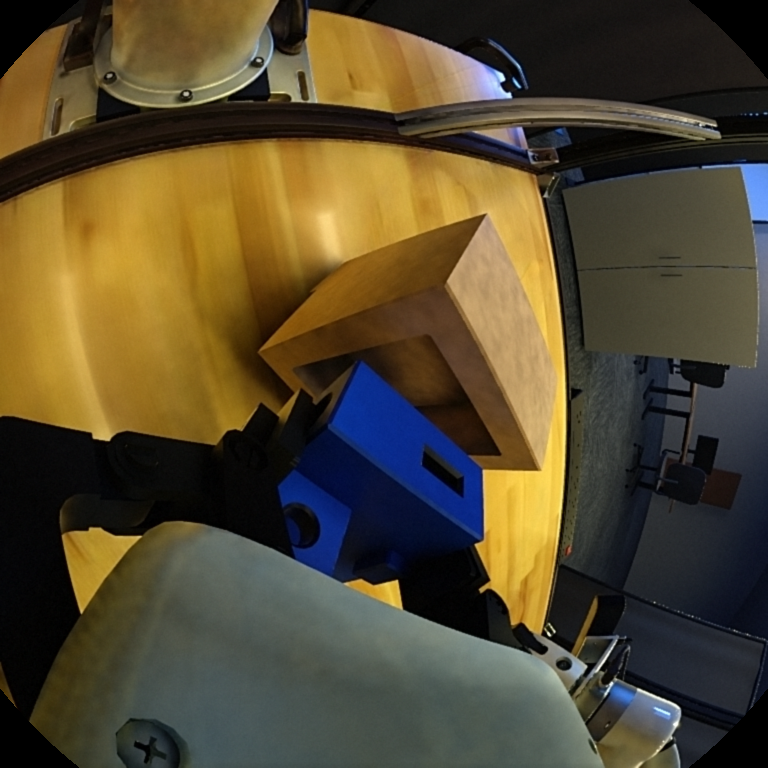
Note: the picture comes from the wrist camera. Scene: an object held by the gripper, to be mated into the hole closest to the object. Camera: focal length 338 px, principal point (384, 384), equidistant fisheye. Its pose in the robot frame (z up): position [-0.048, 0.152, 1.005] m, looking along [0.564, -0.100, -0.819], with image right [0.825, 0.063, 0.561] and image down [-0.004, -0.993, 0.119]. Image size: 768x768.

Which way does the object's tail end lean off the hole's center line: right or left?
right
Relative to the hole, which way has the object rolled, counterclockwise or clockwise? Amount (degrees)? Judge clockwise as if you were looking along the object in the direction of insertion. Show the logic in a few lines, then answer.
Across its leading end, its midline runs from (294, 418) to (409, 505)
Matched to the hole, that would run from (309, 409) to (394, 510)
So it's rolled about 16° counterclockwise
=> 16° counterclockwise
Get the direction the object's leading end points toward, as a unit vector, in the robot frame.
[0.61, 0.47, -0.63]
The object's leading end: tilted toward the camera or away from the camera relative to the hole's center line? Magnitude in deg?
22° away
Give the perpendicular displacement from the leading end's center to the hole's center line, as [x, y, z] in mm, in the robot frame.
[0.2, 0.2, 0.9]
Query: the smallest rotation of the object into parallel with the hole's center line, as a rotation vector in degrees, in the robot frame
[17, -14, 6]
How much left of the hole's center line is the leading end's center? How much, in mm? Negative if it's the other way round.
0.5
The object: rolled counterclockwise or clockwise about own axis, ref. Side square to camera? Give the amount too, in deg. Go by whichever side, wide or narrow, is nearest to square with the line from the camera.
28° clockwise
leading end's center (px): (356, 466)
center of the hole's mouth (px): (389, 410)
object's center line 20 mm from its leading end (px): (342, 505)
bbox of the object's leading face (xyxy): [252, 356, 484, 530]
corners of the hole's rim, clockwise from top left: (290, 368), (429, 333), (502, 455), (367, 451)
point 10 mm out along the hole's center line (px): (379, 428)
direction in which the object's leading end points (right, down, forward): [0.18, -0.54, 0.82]
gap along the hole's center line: 29.7 mm
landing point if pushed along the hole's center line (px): (387, 410)
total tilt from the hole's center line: 23°
